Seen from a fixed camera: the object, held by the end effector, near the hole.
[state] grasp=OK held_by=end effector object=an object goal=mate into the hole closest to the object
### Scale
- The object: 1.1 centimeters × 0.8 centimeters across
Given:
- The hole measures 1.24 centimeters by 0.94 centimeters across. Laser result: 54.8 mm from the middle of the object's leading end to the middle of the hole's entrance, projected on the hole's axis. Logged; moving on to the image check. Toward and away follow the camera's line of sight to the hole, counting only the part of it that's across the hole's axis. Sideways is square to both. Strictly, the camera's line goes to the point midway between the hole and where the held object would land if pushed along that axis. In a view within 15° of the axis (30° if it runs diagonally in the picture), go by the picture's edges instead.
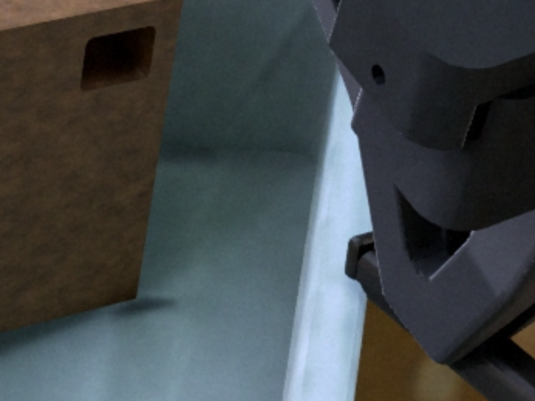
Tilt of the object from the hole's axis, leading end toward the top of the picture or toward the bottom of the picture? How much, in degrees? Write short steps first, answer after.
Leading end at [374, 250]
30 mm back along its center line: [504, 358]
If it were straight, that would be at [500, 367]
The difference has a component of 9.2 px toward the top of the picture
At about 7.41 px/mm, that's 9.2 / 7.41 = 1.2 mm
Its rear end leans asin(1.2 / 30) = 2° that way, so its leading end points toward the bottom of the picture
Answer: Down, 2 degrees
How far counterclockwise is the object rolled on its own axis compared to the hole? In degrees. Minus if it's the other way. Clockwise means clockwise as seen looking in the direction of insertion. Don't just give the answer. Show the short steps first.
Across its leading end, its midline runs from [370, 274] to [377, 226]
Matched to the hole, that would run from [370, 274] to [378, 226]
So it's rolled about 1° counterclockwise
Answer: 1
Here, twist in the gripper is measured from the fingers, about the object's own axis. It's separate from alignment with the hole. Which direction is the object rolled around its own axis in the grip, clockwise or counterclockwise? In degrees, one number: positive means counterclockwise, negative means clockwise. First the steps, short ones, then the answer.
Across its leading end, its midline runs from [370, 274] to [377, 226]
Square in the fingers, that would run from [372, 273] to [375, 227]
So it's rolled about 6° clockwise
Answer: -6
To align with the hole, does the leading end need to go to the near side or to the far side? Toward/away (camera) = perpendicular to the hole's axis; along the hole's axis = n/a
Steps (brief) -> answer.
Leading end at [374, 250], hole at [118, 58]
Gap along the axis ≈ 54.8 mm
Pushed straight in, it lands at [167, 59]
Its miss has a component of 36.9 px to the far side
Scale that way ≈ 4.61 px/mm
Offset = 36.9 / 4.61 = 8.0 mm
Answer: Near side
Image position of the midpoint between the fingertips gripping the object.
[444, 319]
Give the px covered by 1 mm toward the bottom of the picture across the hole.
6.7
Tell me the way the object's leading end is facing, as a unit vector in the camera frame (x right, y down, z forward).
[-0.56, -0.48, 0.68]
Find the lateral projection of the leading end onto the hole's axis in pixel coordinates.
[323, 252]
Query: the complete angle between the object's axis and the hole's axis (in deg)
3 degrees
